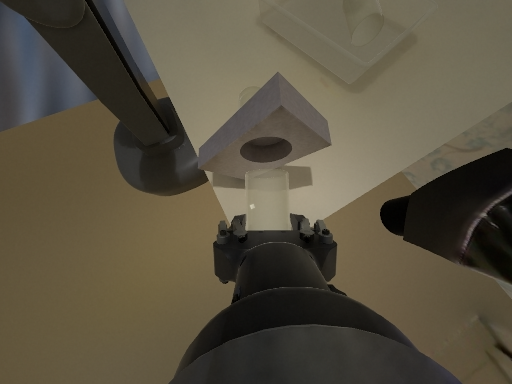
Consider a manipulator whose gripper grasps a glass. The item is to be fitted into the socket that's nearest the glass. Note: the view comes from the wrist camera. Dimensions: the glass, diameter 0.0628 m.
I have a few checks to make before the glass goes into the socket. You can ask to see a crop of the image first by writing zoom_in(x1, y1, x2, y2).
zoom_in(180, 110, 330, 260)
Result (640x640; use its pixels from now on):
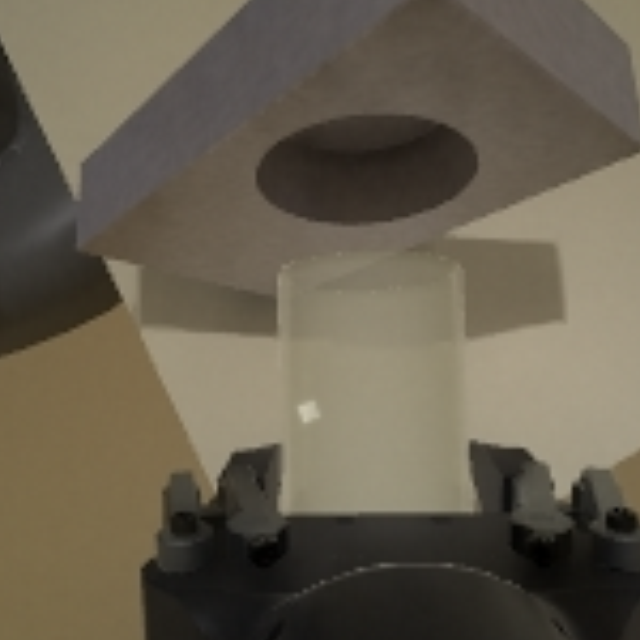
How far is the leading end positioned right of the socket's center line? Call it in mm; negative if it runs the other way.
-1.0
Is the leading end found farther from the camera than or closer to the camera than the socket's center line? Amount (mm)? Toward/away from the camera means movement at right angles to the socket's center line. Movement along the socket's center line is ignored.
Unclear from this view: probably between 26.0 mm farther and 37.0 mm farther. A closer look or another angle would help.
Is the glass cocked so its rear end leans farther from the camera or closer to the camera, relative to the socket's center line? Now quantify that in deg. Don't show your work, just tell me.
7 degrees farther
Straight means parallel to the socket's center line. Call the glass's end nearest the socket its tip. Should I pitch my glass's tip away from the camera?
Yes.
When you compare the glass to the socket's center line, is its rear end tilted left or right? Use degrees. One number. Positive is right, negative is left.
-2
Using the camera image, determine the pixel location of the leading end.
(369, 273)
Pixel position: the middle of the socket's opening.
(366, 178)
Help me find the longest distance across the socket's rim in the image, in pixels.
222
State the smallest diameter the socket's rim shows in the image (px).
110
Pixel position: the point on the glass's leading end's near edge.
(366, 249)
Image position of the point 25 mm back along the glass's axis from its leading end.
(371, 345)
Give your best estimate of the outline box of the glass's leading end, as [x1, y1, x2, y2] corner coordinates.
[277, 249, 462, 291]
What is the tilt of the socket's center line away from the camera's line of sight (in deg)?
62
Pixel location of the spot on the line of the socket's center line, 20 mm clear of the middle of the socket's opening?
(370, 239)
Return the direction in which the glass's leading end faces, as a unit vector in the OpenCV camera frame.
[-0.02, -0.99, 0.11]
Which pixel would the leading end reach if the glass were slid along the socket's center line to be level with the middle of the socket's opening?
(366, 224)
